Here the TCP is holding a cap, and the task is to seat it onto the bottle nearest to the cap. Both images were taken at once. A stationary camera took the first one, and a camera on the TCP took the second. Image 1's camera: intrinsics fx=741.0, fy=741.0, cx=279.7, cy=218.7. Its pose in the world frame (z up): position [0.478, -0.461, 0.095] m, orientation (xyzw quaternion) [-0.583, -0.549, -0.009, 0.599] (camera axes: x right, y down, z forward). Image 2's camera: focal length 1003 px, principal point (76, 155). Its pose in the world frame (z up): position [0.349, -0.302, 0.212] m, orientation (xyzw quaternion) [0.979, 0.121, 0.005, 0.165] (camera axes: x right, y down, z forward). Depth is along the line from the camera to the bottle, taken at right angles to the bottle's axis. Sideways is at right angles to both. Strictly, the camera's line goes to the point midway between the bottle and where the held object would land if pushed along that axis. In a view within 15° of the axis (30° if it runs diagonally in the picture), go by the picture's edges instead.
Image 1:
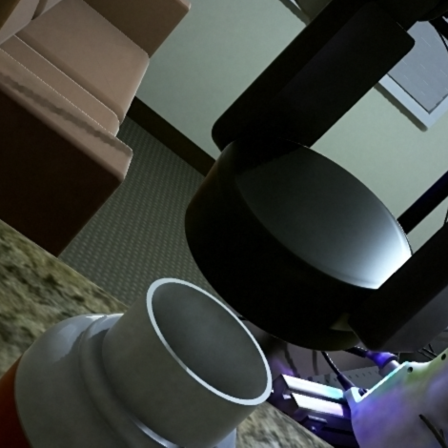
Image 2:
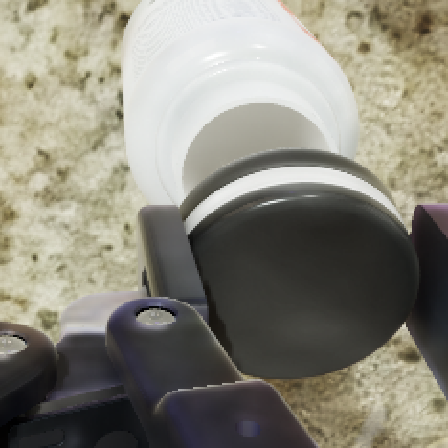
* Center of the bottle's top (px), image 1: (211, 338)
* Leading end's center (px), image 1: (281, 263)
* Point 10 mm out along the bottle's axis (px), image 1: (244, 304)
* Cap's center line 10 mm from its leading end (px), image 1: (311, 225)
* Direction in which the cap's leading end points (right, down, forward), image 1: [-0.52, 0.70, 0.50]
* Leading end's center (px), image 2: (282, 241)
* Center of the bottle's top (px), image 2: (257, 175)
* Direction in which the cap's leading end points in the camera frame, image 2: [0.02, -0.56, 0.83]
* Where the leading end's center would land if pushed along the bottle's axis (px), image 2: (263, 194)
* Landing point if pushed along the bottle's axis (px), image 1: (202, 343)
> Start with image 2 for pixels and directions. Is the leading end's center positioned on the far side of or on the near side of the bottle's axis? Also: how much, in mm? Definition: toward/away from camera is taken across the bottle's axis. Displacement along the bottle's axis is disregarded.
Far side, 4 mm
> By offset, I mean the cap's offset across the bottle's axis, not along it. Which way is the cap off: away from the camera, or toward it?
away
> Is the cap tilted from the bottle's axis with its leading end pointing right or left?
Right
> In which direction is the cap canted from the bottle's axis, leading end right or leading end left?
Right
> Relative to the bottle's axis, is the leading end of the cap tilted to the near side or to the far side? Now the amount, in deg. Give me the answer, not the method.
Near side, 14.1°
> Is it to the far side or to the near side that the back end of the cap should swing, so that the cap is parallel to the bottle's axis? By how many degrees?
Near side, 14.1°
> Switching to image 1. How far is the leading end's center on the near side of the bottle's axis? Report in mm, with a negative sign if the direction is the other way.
4
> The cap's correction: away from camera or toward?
Away from the camera.
